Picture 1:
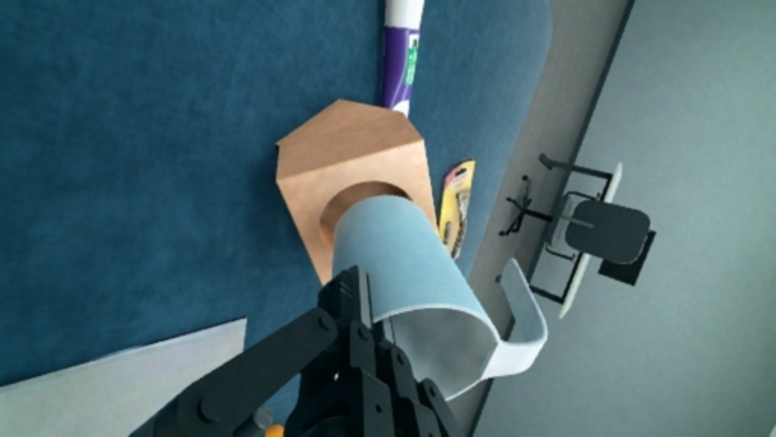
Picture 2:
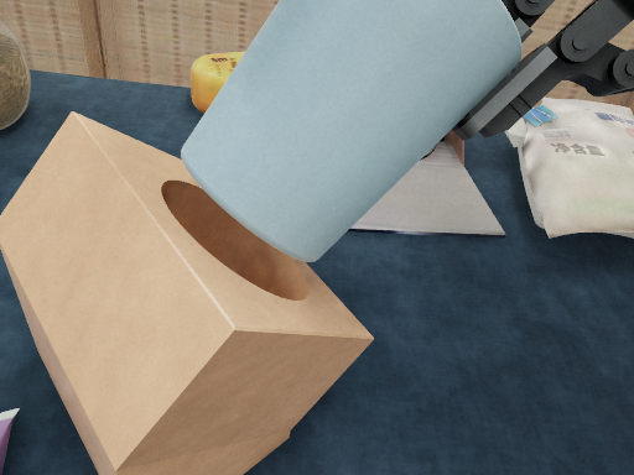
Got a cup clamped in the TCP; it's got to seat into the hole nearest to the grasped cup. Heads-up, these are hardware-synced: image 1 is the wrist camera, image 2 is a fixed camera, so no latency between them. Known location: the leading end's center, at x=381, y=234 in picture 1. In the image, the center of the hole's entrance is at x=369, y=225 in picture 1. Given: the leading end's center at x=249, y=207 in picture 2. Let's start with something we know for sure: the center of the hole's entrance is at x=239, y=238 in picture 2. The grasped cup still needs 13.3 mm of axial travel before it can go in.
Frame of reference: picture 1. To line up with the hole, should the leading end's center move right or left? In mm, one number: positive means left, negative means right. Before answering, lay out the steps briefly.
Leading end at x=381, y=234, hole at x=369, y=225
Gap along the axis ≈ 13.3 mm
Pushed straight in, it lands at x=378, y=223
Its miss has a component of 8.5 px right
Scale that way ≈ 1.4 px/mm
Offset = 8.5 / 1.4 = 6.1 mm
So: 6.1
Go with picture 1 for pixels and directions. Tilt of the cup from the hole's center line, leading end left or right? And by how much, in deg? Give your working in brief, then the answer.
Leading end at x=381, y=234
50 mm back along its center line: x=394, y=286
If it were straight, that would be at x=397, y=285
The difference has a component of 3.1 px left
At about 1.74 px/mm, that's 3.1 / 1.74 = 1.8 mm
Its rear end leans asin(1.8 / 50) = 2° that way, so its leading end points right
So: 2° right
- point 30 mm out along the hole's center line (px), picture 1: x=377, y=251
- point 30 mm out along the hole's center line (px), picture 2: x=286, y=179
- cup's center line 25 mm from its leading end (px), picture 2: x=291, y=156
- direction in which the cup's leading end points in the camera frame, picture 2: [-0.65, 0.75, 0.16]
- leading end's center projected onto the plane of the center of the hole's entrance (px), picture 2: x=228, y=233
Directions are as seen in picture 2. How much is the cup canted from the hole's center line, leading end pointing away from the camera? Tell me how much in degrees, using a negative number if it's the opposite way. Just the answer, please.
-2
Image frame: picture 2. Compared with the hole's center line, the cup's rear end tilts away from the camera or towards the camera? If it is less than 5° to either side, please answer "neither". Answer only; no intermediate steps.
neither
